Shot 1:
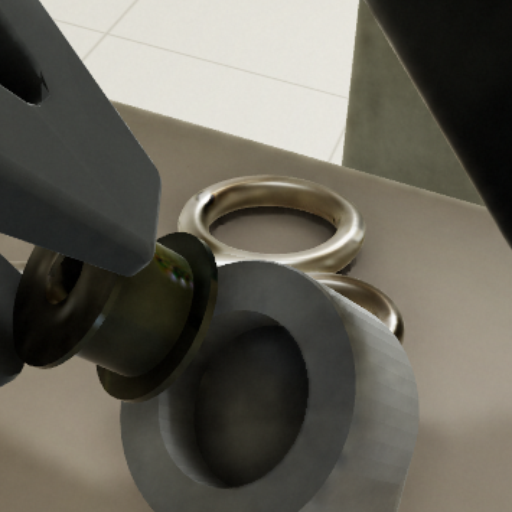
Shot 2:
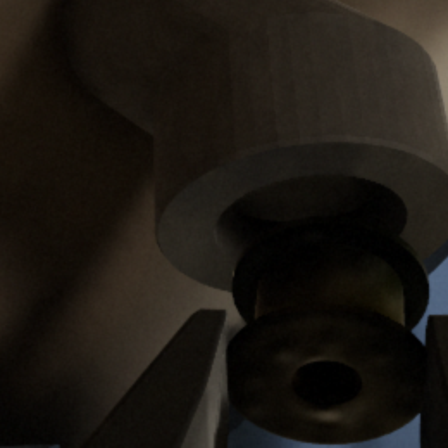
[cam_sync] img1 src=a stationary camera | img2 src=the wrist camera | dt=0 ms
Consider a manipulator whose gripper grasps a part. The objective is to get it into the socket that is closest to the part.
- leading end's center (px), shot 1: [157, 318]
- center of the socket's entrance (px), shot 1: [230, 398]
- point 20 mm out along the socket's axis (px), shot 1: [111, 361]
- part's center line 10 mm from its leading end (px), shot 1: [79, 280]
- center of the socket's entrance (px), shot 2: [311, 227]
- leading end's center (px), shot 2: [330, 285]
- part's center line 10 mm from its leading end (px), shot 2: [327, 368]
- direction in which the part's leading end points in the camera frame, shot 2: [0.03, -0.55, 0.83]
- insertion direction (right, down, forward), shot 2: [-0.11, -0.74, 0.67]
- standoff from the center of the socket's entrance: 11 mm
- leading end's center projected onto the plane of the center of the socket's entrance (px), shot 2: [319, 191]
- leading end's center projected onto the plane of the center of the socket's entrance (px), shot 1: [217, 342]
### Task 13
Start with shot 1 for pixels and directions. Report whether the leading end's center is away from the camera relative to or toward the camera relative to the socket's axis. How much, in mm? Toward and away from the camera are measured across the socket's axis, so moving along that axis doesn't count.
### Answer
away, 5 mm
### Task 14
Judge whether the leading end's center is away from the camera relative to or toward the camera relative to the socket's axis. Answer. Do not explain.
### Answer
away
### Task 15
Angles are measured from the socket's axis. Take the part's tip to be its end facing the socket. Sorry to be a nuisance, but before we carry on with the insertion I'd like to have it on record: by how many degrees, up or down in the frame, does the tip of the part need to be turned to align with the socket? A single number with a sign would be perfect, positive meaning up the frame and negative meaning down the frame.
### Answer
+4°
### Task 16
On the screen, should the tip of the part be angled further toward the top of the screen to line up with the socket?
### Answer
Yes
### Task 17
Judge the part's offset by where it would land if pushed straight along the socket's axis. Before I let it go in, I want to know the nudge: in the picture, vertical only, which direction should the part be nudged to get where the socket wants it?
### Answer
Down
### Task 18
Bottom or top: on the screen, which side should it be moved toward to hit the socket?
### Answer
bottom
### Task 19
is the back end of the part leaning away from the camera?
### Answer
yes
